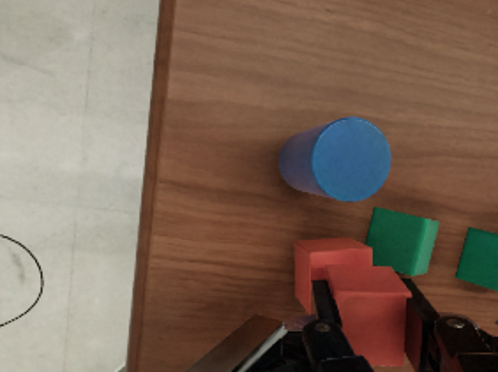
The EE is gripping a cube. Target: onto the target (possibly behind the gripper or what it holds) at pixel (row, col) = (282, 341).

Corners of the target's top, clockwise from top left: [309, 252], [372, 247], [372, 311], [310, 318]
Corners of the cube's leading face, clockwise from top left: [324, 263], [391, 266], [384, 329], [320, 327]
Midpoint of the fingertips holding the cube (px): [359, 300]
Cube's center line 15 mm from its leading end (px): [361, 312]
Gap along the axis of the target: 6 mm
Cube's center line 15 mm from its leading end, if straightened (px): [368, 308]
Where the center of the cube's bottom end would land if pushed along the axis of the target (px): [350, 293]

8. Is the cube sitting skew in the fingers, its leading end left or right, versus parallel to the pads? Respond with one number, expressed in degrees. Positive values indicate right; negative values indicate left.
0

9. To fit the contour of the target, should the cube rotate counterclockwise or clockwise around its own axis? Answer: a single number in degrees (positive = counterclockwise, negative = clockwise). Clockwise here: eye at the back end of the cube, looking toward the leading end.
+4

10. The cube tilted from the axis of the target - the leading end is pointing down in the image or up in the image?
Up

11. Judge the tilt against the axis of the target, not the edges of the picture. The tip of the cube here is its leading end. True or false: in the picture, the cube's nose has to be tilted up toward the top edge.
False

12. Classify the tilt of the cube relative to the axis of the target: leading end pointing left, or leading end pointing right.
Right

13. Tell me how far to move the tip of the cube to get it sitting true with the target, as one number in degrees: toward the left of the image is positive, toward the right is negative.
11°

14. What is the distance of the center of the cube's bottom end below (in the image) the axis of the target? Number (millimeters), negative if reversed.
+5

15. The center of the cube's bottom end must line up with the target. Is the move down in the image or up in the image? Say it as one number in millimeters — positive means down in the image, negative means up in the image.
-5

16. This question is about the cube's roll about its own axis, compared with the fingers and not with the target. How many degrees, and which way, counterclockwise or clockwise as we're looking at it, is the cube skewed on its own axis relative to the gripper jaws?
4 degrees clockwise
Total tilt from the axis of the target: 12 deg
